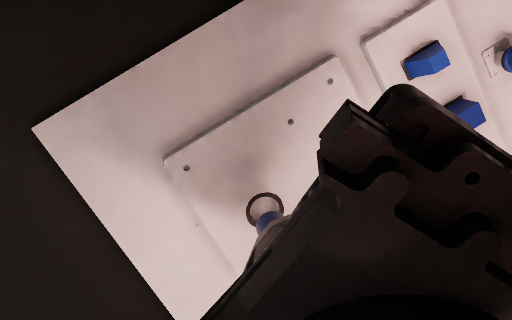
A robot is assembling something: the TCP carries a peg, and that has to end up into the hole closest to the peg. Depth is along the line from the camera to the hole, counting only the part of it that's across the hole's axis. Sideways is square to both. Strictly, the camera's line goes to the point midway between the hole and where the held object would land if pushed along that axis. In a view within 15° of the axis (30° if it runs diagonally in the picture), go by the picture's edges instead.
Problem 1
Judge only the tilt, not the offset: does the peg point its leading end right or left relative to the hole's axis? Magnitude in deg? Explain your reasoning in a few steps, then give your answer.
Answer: Leading end at [272, 226]
10 mm back along its center line: [275, 233]
If it were straight, that would be at [275, 234]
The difference has a component of 0.2 px left
At about 2.1 px/mm, that's 0.2 / 2.1 = 0.1 mm
Its rear end leans asin(0.1 / 10) = 1° that way, so its leading end points right
Answer: 1° right
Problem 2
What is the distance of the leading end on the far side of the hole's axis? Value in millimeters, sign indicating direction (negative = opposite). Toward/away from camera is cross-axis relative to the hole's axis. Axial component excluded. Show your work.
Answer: Leading end at [272, 226], hole at [264, 211]
Gap along the axis ≈ 31.8 mm
Pushed straight in, it lands at [261, 204]
Its miss has a component of 7.4 px towards the camera
Scale that way ≈ 1.65 px/mm
Offset = 7.4 / 1.65 = 4.5 mm
Answer: -4.5
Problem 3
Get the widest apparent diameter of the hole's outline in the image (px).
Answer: 30
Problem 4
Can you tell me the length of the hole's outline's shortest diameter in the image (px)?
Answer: 28
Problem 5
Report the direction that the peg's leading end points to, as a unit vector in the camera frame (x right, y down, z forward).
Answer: [-0.12, -0.18, 0.98]
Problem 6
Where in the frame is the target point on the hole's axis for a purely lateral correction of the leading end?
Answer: [276, 233]
